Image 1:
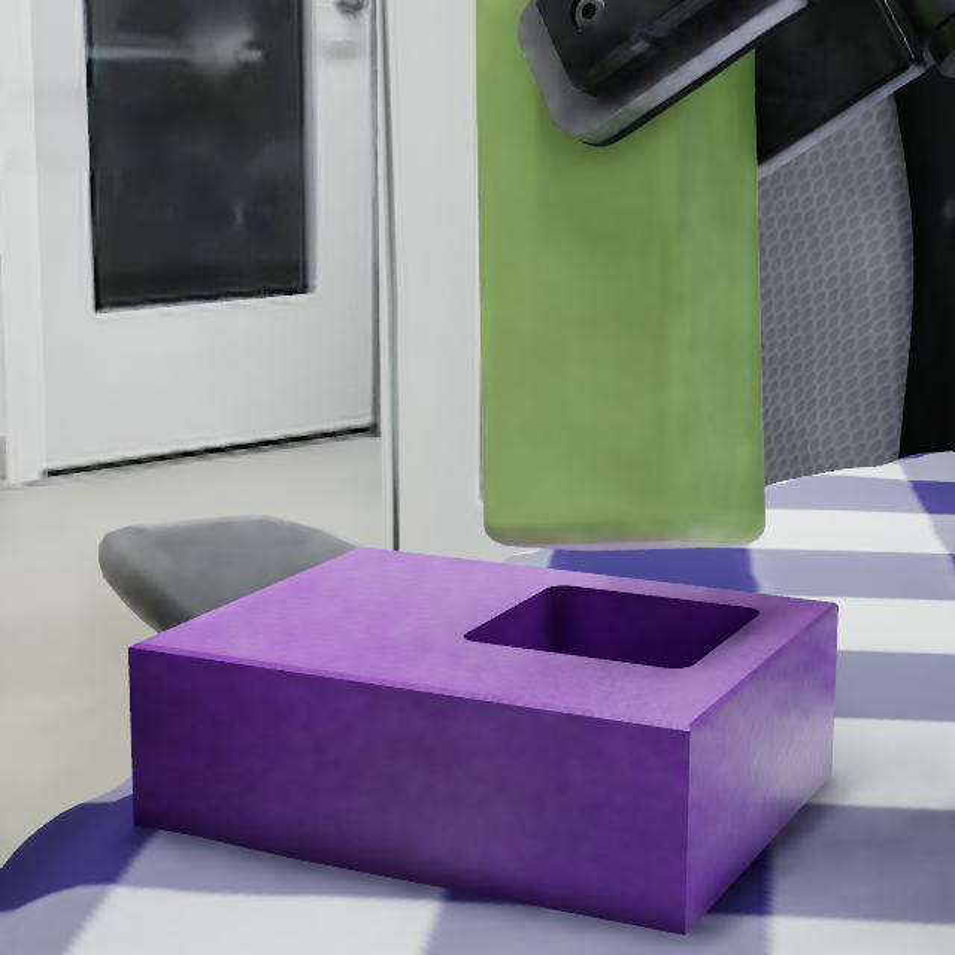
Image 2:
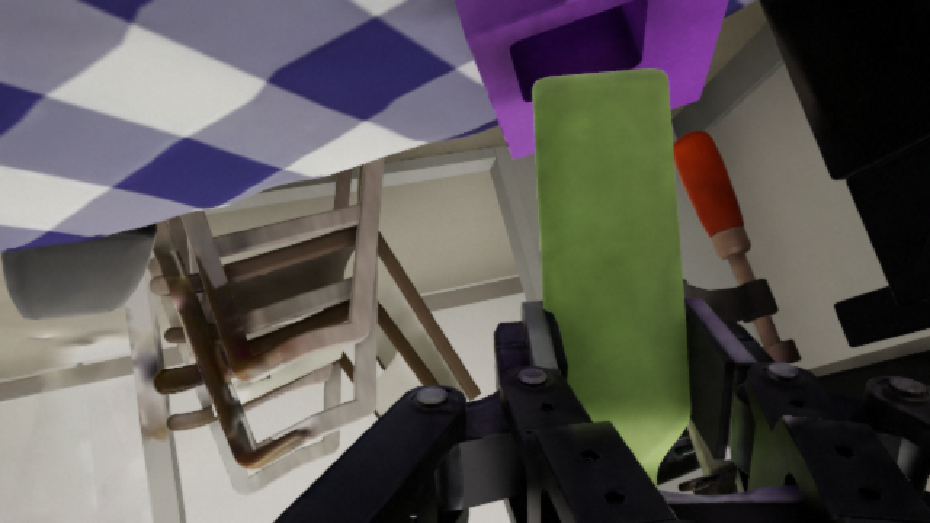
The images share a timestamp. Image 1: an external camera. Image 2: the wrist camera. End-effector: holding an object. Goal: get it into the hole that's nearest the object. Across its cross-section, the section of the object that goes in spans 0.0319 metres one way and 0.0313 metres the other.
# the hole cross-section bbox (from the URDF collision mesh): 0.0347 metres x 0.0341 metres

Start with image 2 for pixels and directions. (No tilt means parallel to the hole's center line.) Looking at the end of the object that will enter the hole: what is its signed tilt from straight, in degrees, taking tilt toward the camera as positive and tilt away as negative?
6.2°
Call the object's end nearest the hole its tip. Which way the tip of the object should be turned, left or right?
It should be turned to the left.
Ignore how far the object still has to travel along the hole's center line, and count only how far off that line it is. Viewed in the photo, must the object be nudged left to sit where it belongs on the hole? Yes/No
Yes
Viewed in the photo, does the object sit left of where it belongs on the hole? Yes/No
No
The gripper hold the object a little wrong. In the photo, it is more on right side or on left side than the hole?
Right side
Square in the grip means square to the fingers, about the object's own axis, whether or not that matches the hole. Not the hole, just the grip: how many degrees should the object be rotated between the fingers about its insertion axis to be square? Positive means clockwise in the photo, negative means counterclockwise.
6.0°
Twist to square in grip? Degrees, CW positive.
+6.0°
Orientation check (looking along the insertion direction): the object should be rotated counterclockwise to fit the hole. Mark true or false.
True
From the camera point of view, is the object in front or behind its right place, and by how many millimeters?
In front, 1.8 mm
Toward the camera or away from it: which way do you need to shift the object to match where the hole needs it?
Away
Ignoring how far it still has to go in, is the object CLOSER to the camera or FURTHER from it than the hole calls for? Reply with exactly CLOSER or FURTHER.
CLOSER
